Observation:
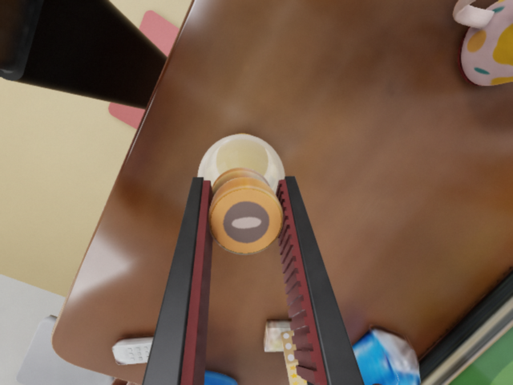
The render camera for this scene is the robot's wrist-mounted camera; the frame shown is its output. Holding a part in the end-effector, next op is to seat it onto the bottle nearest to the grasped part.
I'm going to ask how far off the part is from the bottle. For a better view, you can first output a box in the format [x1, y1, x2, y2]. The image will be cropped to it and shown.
[200, 150, 310, 260]
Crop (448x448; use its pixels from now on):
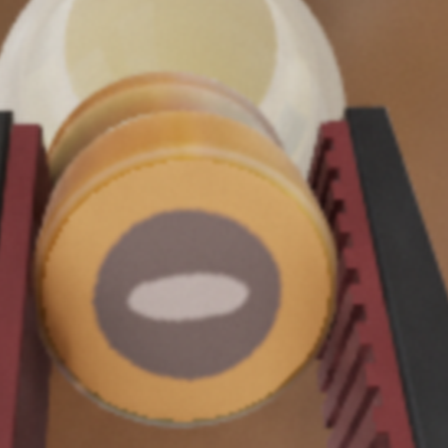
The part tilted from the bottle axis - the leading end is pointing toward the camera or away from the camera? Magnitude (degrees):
toward, 0.9°
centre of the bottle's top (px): [167, 209]
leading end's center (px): [183, 245]
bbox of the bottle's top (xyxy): [40, 87, 291, 322]
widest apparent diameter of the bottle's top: 252 px
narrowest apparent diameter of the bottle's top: 235 px
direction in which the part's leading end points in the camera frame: [-0.09, -0.30, 0.95]
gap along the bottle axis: 13 mm
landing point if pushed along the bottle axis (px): [181, 209]
